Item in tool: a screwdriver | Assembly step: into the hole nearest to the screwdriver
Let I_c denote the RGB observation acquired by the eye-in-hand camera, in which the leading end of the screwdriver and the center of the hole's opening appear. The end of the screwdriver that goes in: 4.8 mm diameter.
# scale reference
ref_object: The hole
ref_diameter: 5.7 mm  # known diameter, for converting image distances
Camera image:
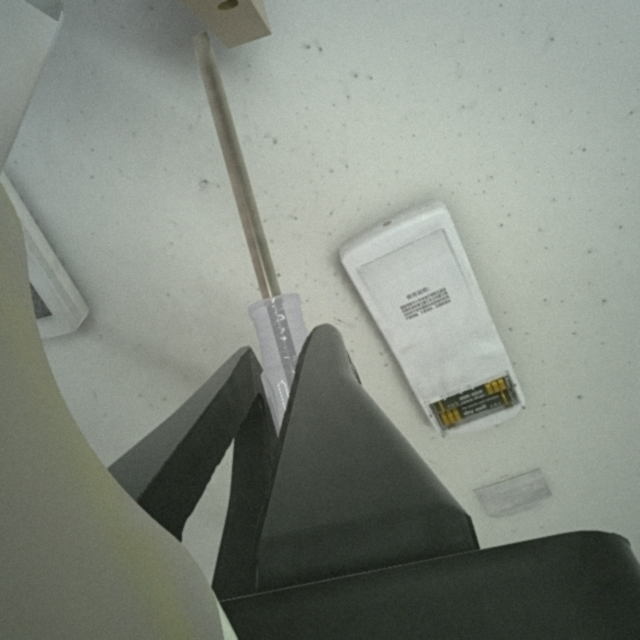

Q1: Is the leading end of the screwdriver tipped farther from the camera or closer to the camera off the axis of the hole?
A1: farther
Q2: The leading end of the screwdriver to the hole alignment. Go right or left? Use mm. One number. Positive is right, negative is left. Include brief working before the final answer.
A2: Leading end at (199, 35), hole at (228, 5)
Gap along the axis ≈ 6.1 mm
Pushed straight in, it lands at (192, 9)
Its miss has a component of 35.7 px left
Scale that way ≈ 3.91 px/mm
Offset = 35.7 / 3.91 = 9.1 mm
Answer: +9.1
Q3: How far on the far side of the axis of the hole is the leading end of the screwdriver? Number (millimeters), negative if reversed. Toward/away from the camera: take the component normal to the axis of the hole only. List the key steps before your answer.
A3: Leading end at (199, 35), hole at (228, 5)
Gap along the axis ≈ 6.1 mm
Pushed straight in, it lands at (192, 9)
Its miss has a component of 4.9 px closer to the camera
Scale that way ≈ 1.67 px/mm
Offset = 4.9 / 1.67 = 2.9 mm
Answer: -2.9
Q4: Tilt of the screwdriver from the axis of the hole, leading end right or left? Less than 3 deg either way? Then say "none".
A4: none
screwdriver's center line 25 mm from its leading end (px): (224, 125)
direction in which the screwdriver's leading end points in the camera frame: [-0.27, -0.96, 0.08]
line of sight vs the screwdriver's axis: 53 deg
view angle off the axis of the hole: 69 deg
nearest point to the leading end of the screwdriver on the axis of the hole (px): (235, 30)
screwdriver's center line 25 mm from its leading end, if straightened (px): (228, 135)
